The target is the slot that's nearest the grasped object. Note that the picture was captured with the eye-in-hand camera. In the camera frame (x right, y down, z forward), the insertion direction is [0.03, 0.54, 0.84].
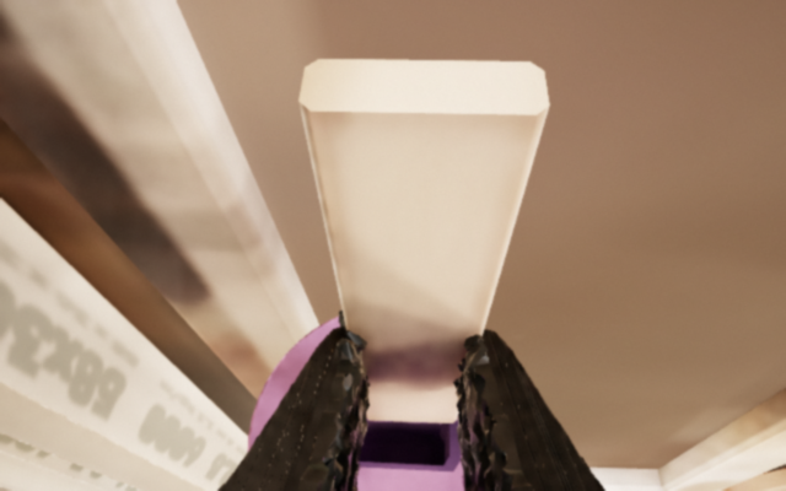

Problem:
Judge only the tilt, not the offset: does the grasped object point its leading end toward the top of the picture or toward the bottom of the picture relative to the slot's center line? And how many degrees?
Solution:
0 degrees
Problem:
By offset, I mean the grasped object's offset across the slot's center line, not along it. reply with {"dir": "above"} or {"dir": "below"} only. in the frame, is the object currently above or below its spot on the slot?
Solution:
{"dir": "above"}
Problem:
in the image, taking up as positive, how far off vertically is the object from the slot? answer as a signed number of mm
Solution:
+2 mm
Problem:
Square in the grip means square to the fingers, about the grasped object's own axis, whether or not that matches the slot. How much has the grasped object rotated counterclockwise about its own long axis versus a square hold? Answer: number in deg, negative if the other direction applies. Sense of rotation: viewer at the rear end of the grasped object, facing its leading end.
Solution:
-1
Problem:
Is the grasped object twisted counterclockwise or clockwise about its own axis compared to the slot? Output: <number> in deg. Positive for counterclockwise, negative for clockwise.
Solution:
+1
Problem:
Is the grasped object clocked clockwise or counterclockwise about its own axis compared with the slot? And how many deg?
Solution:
counterclockwise, 1 degree
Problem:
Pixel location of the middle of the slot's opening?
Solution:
(392, 434)
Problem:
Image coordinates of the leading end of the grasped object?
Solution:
(411, 407)
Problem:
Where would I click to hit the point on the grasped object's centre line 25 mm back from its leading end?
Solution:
(412, 360)
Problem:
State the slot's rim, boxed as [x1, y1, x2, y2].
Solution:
[332, 404, 449, 466]
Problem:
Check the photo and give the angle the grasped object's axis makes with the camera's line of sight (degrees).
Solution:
16 degrees
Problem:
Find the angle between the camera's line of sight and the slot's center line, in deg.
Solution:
14 degrees
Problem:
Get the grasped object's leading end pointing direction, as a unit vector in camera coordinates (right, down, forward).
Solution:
[0.02, 0.54, 0.84]
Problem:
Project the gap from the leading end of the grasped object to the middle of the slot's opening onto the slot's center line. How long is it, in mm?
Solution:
Unclear from nearly end-on: about 7 to 20 mm. A side view would settle it.
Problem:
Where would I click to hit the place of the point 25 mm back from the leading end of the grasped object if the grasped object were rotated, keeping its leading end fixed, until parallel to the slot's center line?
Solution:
(410, 360)
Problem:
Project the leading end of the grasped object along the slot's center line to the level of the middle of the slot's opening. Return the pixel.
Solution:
(411, 422)
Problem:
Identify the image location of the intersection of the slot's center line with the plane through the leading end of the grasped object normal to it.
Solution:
(390, 419)
